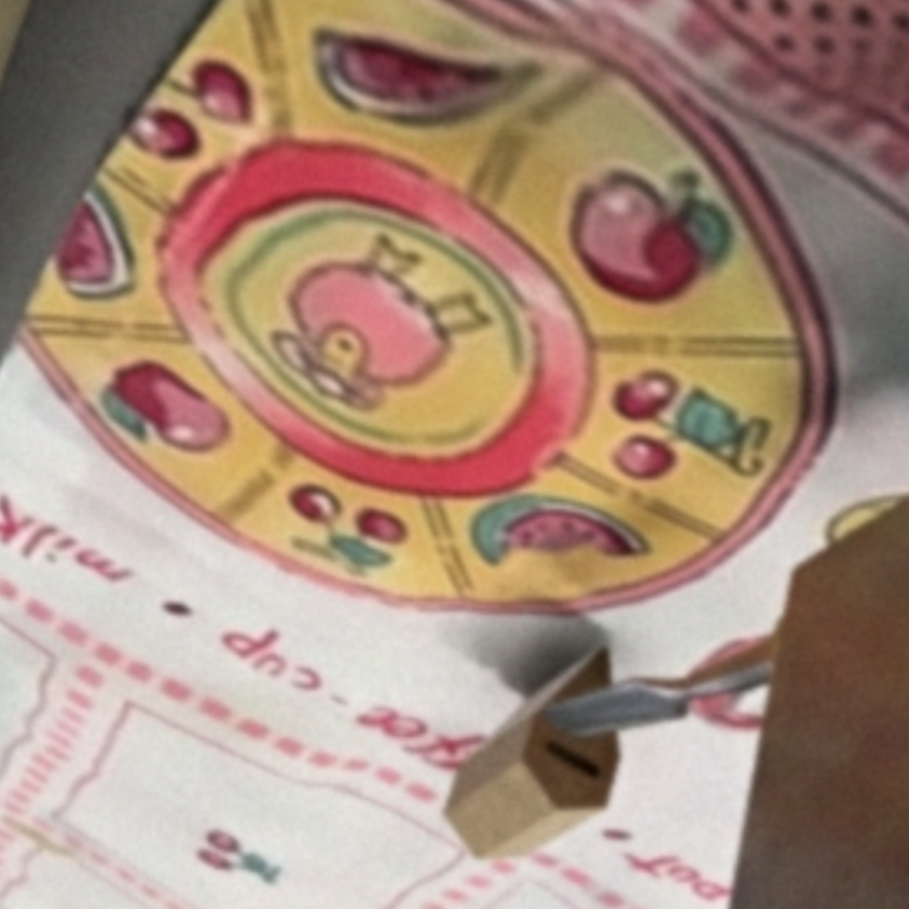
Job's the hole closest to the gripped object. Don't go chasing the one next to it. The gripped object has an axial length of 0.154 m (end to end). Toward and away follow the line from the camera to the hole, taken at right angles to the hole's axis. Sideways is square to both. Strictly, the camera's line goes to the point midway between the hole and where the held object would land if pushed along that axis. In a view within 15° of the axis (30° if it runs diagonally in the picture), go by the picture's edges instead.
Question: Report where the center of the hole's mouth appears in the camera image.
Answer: (572, 759)

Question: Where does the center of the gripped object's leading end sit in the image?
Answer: (554, 725)

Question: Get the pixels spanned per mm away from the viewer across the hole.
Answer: 6.2

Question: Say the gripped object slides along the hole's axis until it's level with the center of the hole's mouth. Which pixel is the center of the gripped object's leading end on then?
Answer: (535, 739)

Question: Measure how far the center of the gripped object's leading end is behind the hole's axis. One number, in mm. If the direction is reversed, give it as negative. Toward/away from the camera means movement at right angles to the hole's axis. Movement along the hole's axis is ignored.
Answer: -3.2

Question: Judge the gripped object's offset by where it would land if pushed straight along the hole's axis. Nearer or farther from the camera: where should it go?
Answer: farther

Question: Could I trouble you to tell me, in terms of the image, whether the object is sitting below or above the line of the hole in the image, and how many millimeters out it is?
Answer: Above, 4.7 mm

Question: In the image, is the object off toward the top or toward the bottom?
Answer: Top

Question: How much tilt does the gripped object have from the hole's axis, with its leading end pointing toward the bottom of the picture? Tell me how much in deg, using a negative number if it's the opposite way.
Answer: -9

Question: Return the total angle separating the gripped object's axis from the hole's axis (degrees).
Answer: 9°
